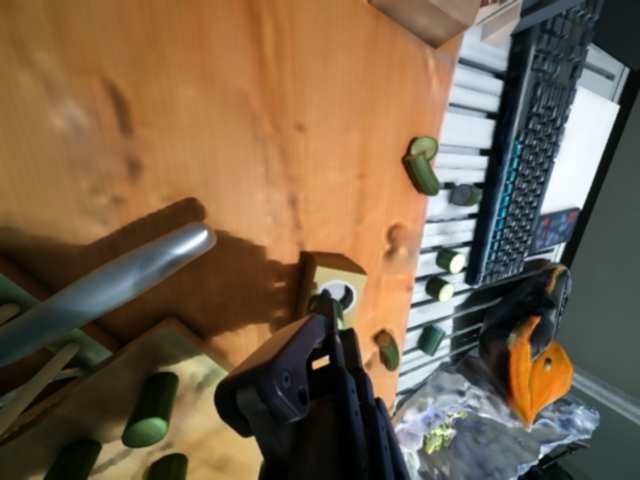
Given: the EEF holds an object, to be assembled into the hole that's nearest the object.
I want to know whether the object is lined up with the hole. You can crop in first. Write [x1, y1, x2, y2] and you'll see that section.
[280, 270, 380, 370]
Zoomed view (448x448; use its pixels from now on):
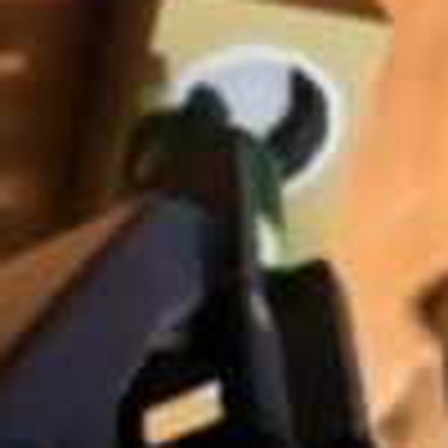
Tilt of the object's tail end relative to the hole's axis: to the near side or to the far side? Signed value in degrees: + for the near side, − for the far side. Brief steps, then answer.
Leading end at [209, 180]
10 mm back along its center line: [208, 212]
If it were straight, that would be at [215, 209]
The difference has a component of 1.6 px to the far side
At about 4.31 px/mm, that's 1.6 / 4.31 = 0.4 mm
Its tail end leans asin(0.4 / 10) = 2° that way, so its leading end points to the near side
Answer: -2
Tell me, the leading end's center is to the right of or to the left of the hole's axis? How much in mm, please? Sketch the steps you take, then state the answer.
Leading end at [209, 180], hole at [253, 126]
Gap along the axis ≈ 3.7 mm
Pushed straight in, it lands at [207, 171]
Its miss has a component of 55.5 px left
Scale that way ≈ 4.68 px/mm
Offset = 55.5 / 4.68 = 11.9 mm
Answer: 11.9 mm left
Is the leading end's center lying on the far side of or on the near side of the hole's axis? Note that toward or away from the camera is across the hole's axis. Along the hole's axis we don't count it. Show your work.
Leading end at [209, 180], hole at [253, 126]
Gap along the axis ≈ 3.7 mm
Pushed straight in, it lands at [207, 171]
Its miss has a component of 32.2 px to the far side
Scale that way ≈ 4.13 px/mm
Offset = 32.2 / 4.13 = 7.8 mm
Answer: far side
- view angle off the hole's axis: 32°
